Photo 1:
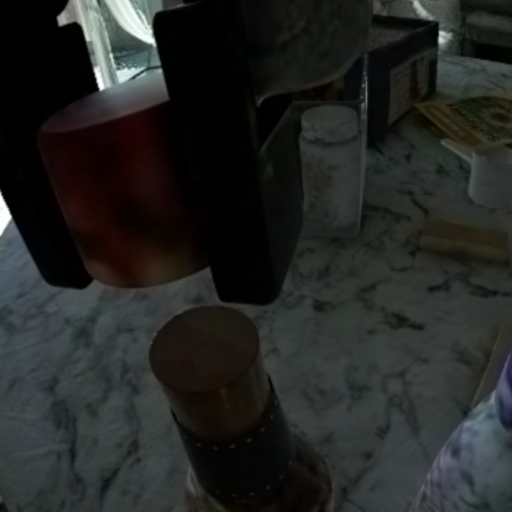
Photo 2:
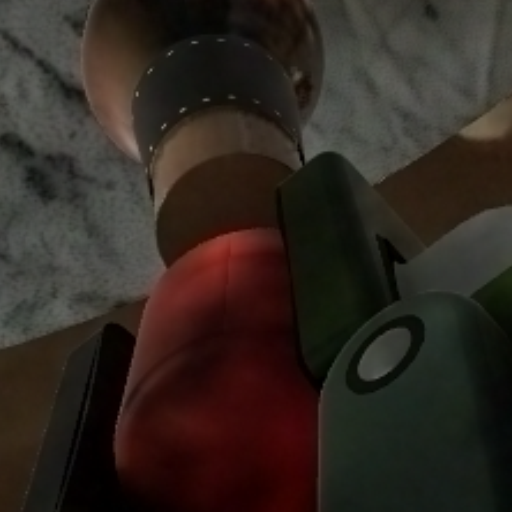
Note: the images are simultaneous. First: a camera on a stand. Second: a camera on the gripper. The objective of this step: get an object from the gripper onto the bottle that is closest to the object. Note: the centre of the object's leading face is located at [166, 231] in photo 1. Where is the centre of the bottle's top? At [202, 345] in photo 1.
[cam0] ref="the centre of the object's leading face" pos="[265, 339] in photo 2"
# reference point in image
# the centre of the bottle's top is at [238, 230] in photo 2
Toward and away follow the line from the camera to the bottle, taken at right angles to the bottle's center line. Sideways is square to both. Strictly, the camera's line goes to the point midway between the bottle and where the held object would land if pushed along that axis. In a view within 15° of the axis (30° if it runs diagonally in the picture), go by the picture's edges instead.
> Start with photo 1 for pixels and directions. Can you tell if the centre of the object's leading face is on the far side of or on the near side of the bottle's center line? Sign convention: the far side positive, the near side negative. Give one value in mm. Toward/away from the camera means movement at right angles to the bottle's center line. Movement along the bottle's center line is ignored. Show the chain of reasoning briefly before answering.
Photo 1: leading end at [166, 231], bottle at [202, 345]
Photo 2: leading end at [265, 339], bottle at [238, 230]
Let g be the gap along the axis, d the offset away from photo 1's camera, and s the offset to the right in photo 1
s ≈ 0.2 mm
In photo 1 it looks 17.2 mm out along the axis: 0.66 g + 0.75 d = 17.2
In photo 2 it looks 0.5 mm across the axis (right is positive): -0.91 d + 0.42 s = 0.5
Solving: g = 26.6 mm, d = -0.5 mm
Final answer: -0.5
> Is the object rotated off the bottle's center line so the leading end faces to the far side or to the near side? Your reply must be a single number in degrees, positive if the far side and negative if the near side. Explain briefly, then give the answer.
Leading end at [166, 231]
20 mm back along its center line: [124, 101]
If it were straight, that would be at [129, 102]
The difference has a component of 3.2 px to the far side
At about 2.1 px/mm, that's 3.2 / 2.1 = 1.5 mm
Its back end leans asin(1.5 / 20) = 4° that way, so its leading end points to the near side
Final answer: -4
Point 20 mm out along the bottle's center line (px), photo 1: [175, 263]
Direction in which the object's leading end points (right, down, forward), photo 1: [0.17, 0.81, 0.56]
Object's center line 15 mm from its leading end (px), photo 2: [270, 429]
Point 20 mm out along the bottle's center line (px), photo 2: [254, 308]
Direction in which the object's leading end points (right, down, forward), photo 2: [-0.01, -0.41, 0.91]
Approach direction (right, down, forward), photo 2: [-0.10, -0.39, 0.91]
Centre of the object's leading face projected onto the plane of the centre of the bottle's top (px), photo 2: [242, 229]
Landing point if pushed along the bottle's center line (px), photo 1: [204, 346]
